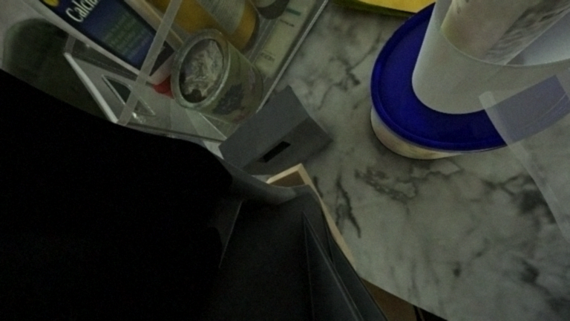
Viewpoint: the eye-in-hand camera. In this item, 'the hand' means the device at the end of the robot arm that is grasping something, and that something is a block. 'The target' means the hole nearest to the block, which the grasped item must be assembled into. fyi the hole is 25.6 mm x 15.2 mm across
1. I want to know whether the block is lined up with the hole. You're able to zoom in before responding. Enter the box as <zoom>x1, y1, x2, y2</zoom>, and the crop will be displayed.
<zoom>210, 100, 340, 230</zoom>
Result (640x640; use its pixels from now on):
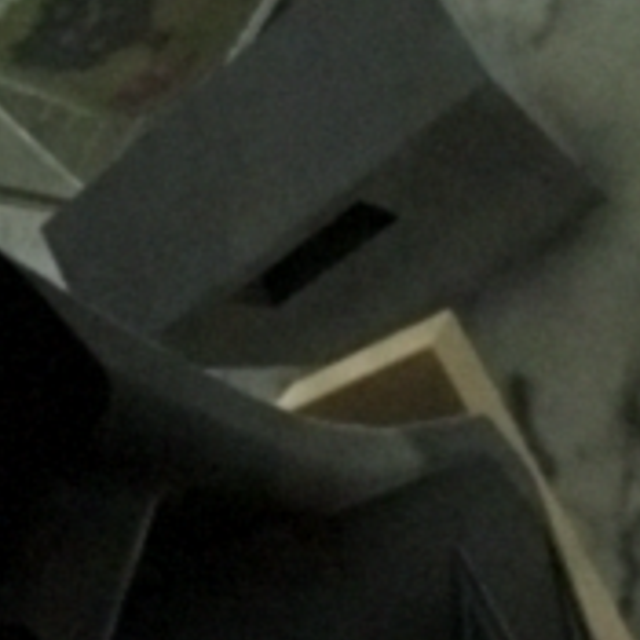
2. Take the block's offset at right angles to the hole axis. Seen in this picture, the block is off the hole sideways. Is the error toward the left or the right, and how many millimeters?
Toward the left, 2 mm
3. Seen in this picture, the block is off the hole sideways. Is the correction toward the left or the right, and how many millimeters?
Toward the right, 2 mm
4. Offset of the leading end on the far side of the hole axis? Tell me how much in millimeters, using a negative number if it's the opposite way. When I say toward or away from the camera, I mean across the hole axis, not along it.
-16
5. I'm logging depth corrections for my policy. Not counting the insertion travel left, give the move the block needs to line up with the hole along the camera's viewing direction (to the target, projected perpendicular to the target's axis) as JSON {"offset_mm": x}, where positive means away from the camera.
{"offset_mm": 16}
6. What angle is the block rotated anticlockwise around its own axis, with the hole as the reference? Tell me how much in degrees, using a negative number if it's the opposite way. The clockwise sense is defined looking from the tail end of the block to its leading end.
1
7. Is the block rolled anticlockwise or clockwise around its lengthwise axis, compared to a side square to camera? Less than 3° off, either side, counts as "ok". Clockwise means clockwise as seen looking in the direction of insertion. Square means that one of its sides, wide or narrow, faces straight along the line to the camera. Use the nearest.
Anticlockwise
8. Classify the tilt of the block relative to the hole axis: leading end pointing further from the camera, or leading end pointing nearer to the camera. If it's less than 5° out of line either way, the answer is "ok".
Nearer
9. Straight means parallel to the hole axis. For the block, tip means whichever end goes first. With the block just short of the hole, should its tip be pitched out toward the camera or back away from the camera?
Back away from the camera
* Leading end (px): (354, 365)
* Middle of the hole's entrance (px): (313, 258)
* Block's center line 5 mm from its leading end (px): (374, 399)
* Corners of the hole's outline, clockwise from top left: (221, 302), (358, 200), (401, 216), (276, 308)
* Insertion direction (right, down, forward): [-0.48, -0.84, 0.27]
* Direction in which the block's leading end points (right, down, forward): [-0.49, -0.87, -0.12]
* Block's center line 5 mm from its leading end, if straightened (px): (373, 400)
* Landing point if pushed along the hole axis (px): (280, 230)
